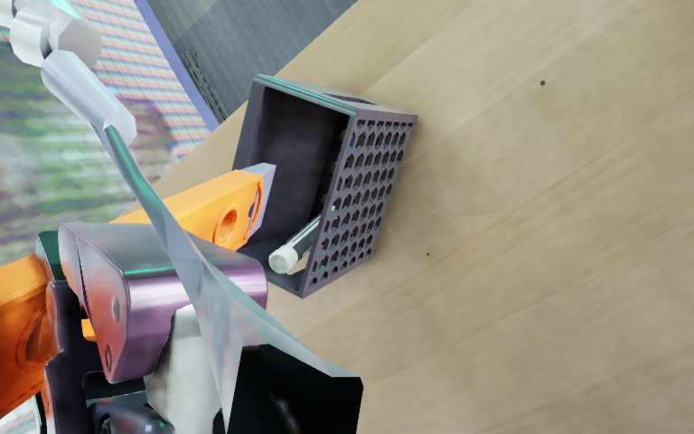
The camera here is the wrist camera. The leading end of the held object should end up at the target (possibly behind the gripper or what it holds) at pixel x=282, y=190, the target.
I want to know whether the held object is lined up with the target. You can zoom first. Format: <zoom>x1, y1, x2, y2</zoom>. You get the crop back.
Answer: <zoom>60, 0, 430, 370</zoom>
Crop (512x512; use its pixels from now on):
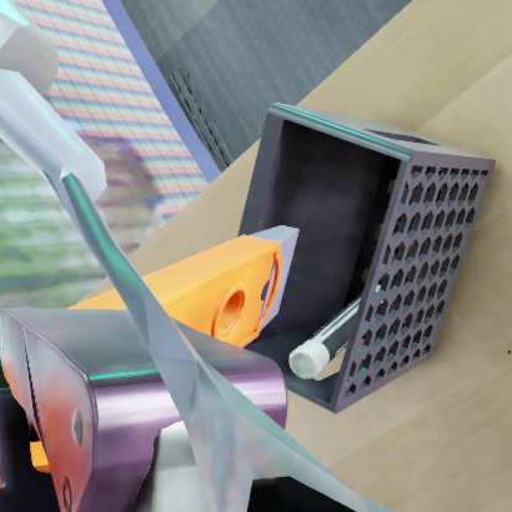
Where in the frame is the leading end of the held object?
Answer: [279, 269]
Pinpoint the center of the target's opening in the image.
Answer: [307, 263]
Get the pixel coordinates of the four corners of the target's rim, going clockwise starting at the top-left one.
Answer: [284, 118], [402, 159], [330, 404], [226, 352]
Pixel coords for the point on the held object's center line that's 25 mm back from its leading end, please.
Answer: [256, 283]
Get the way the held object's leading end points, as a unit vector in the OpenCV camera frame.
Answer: [0.24, -0.27, 0.93]
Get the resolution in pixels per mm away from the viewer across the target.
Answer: 1.8
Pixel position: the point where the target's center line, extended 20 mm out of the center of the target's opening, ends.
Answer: [285, 267]
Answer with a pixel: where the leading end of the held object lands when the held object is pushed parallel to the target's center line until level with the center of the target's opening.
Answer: [312, 263]
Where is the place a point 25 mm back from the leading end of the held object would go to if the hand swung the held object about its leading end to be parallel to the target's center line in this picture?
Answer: [247, 275]
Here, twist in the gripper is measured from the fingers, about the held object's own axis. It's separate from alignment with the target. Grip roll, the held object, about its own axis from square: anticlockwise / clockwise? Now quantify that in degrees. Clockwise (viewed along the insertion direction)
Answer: 1° clockwise
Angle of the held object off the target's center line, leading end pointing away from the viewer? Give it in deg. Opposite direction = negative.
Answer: +8
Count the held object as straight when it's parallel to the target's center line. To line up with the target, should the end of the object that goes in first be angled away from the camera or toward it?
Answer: toward
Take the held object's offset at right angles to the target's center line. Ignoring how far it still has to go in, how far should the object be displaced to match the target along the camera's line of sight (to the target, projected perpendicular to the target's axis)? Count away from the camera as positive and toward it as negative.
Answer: +3 mm
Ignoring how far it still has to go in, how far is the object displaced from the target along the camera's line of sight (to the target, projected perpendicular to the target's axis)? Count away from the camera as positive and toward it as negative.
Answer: -3 mm
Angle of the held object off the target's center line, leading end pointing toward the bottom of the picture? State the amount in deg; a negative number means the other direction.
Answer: -9
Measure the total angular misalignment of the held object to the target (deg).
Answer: 12
